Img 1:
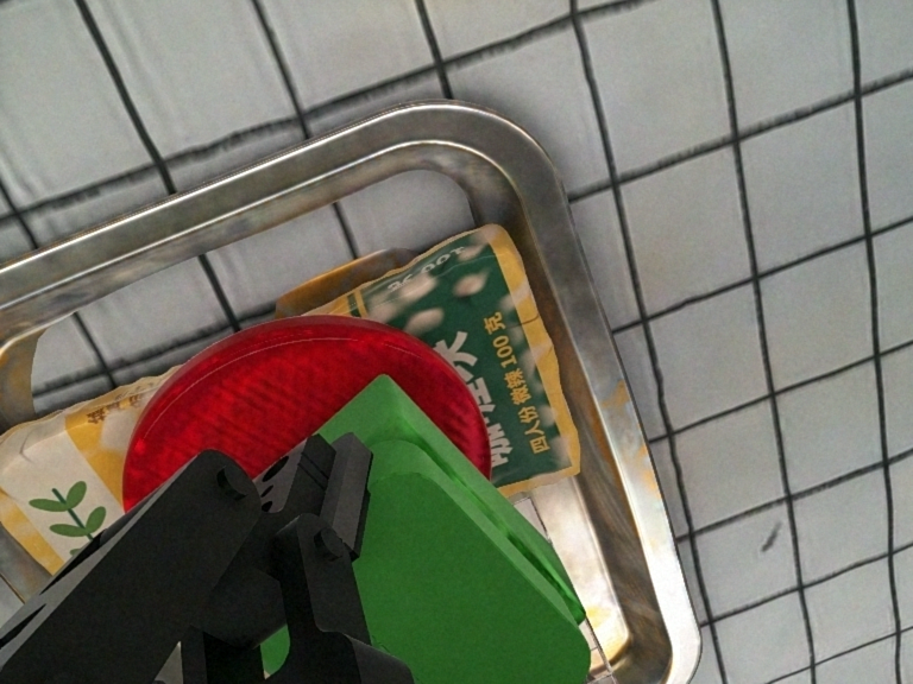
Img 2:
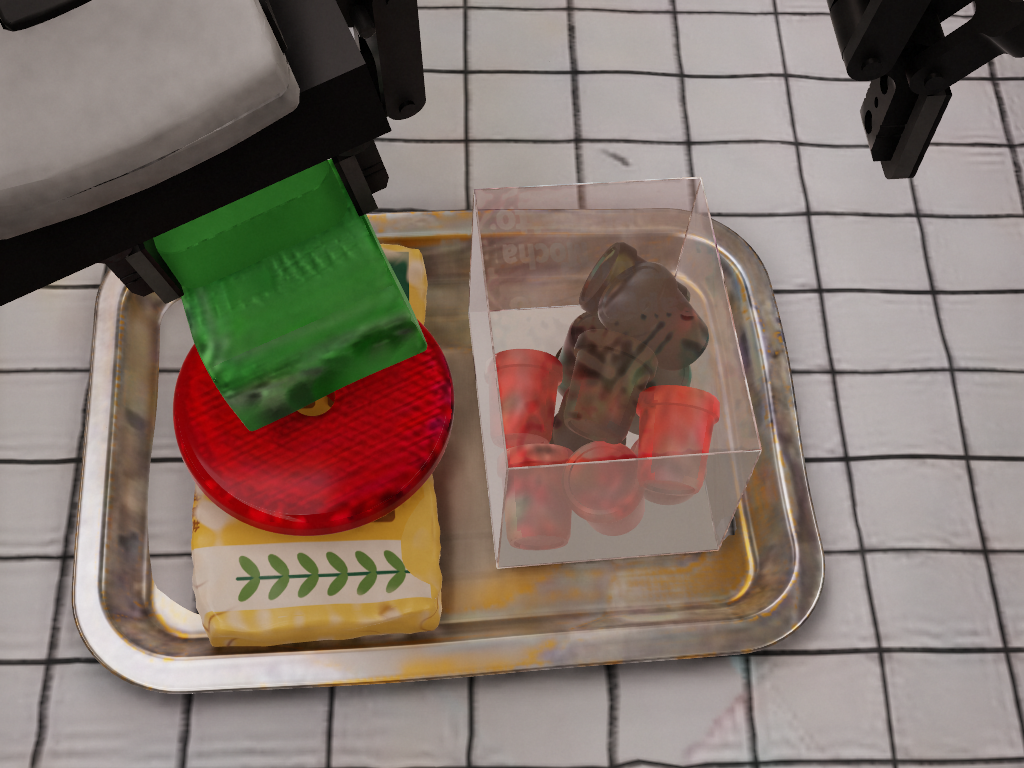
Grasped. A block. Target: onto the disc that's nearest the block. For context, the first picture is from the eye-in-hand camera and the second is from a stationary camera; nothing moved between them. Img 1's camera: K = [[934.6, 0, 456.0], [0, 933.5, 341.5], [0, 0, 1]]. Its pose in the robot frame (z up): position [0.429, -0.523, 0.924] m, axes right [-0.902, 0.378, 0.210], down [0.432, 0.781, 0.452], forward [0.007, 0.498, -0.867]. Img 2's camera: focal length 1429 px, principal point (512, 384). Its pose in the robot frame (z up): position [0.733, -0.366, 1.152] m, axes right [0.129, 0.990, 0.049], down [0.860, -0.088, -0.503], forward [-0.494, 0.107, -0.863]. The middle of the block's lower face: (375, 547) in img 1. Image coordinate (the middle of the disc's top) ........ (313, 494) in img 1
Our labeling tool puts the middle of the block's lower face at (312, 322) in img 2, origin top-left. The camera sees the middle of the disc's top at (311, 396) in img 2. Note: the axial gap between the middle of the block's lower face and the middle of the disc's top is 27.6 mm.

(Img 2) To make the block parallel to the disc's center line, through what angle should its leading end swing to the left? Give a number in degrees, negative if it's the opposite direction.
14
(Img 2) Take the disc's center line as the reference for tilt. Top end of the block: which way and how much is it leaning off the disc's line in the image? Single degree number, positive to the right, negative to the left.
-14°
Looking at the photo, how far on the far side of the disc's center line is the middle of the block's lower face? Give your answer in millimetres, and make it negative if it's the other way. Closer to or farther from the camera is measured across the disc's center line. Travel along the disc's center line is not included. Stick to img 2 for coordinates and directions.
13
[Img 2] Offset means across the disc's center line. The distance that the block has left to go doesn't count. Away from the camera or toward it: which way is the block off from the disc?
away
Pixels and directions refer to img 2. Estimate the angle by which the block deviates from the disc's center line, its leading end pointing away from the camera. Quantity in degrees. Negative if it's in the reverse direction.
-5
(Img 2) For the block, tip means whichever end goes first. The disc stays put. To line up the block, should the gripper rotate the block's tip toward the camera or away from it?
Rotate the tip 5° away from the camera.
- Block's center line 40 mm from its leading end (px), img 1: (392, 631)
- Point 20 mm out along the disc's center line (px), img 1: (319, 542)
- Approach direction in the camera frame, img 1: [-0.21, -0.45, 0.87]
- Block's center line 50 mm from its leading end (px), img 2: (259, 231)
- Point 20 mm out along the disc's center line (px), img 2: (307, 367)
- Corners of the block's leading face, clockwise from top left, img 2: (201, 295), (369, 217), (431, 350), (250, 434)
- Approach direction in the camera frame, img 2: [-0.05, 0.50, 0.86]
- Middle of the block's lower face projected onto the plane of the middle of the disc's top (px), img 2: (318, 364)
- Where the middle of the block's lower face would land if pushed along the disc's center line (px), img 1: (362, 481)
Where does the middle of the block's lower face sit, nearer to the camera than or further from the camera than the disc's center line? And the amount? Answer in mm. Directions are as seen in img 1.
Nearer, 1 mm
